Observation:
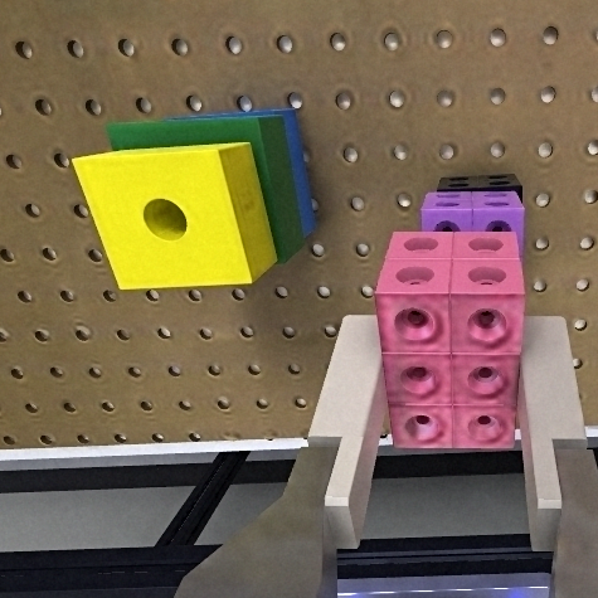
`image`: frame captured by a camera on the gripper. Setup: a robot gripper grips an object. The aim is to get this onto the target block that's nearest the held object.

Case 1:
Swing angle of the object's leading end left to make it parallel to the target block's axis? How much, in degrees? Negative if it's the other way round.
1

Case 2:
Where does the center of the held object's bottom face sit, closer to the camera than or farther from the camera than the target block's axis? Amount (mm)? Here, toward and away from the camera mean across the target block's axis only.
0.3 mm farther

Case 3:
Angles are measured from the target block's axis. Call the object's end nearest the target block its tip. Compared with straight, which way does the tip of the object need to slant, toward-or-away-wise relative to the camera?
Away from the camera

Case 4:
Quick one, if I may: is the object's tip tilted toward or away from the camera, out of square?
Toward

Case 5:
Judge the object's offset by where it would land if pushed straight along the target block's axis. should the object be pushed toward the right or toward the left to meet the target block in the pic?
toward the right

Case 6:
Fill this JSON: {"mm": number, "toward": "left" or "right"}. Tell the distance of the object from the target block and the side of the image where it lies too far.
{"mm": 6.5, "toward": "left"}

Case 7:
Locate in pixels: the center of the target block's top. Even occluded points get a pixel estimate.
[472, 280]

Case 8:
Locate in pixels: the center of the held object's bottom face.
[455, 308]

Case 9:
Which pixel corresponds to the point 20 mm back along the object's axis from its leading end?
[453, 341]

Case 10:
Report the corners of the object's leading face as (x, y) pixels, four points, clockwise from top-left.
[392, 231], [516, 231], [507, 373], [406, 372]

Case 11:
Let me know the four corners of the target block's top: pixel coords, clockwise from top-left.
[419, 208], [525, 207], [520, 344], [426, 346]

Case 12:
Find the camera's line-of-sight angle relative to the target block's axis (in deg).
19

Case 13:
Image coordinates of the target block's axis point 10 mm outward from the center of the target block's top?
[473, 289]

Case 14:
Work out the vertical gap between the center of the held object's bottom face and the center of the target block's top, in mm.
30.5

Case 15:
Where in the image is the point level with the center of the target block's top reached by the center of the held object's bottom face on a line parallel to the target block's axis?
[457, 281]

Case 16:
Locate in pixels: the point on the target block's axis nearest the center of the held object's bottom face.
[473, 308]

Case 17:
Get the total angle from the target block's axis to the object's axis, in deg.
10
